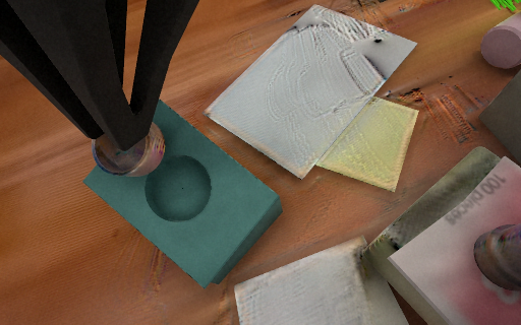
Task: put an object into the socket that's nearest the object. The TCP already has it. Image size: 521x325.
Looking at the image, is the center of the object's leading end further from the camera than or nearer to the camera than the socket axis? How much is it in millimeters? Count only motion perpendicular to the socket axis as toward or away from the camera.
20 mm further
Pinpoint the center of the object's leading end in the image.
(137, 147)
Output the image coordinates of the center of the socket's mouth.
(177, 188)
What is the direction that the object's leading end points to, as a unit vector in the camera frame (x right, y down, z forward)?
[0.19, 0.08, 0.98]
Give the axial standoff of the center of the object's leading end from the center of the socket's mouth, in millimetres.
9
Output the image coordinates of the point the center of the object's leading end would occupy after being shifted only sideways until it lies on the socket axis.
(171, 187)
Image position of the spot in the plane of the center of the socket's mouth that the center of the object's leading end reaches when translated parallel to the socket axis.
(146, 150)
